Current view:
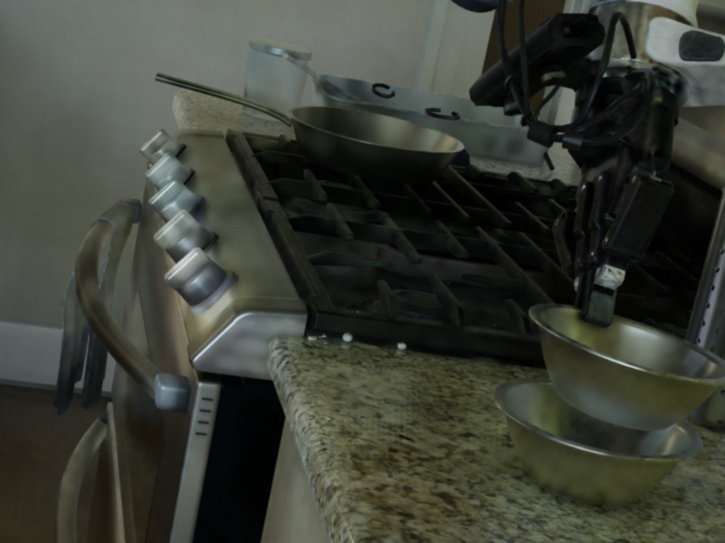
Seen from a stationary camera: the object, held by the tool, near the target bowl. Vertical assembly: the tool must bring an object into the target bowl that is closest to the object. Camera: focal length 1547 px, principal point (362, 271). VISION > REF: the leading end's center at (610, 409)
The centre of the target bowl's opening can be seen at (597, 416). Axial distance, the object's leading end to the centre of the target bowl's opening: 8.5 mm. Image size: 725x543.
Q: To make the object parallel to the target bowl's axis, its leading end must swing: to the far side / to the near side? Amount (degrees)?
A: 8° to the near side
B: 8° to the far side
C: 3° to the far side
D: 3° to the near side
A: C
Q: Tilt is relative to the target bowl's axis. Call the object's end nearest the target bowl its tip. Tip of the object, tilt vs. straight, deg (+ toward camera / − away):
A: 3°
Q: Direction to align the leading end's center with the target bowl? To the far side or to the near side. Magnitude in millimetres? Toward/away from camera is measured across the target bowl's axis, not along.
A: Hard to tell from this view: somewhere between 3 mm to the far side and 12 mm to the far side. A closer look or another angle would help.
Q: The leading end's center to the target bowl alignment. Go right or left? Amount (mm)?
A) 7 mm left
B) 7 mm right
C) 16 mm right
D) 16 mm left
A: A
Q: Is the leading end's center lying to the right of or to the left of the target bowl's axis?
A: right
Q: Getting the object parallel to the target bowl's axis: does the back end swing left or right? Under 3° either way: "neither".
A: left
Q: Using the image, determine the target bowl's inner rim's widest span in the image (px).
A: 192
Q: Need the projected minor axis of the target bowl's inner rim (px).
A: 57
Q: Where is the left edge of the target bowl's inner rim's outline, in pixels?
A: (504, 392)
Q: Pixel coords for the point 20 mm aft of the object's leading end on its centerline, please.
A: (619, 381)
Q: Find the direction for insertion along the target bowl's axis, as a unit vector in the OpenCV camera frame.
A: [-0.19, 0.95, 0.24]
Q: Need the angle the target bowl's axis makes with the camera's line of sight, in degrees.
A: 73
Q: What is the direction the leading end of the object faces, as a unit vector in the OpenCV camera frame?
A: [-0.27, 0.94, 0.21]
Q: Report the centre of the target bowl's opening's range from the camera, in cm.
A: 104.4 cm
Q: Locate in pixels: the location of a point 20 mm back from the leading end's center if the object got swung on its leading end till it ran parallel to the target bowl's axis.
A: (617, 381)
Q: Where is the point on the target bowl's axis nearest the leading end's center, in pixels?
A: (600, 404)
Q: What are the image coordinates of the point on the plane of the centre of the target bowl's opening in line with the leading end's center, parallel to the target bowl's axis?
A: (607, 421)
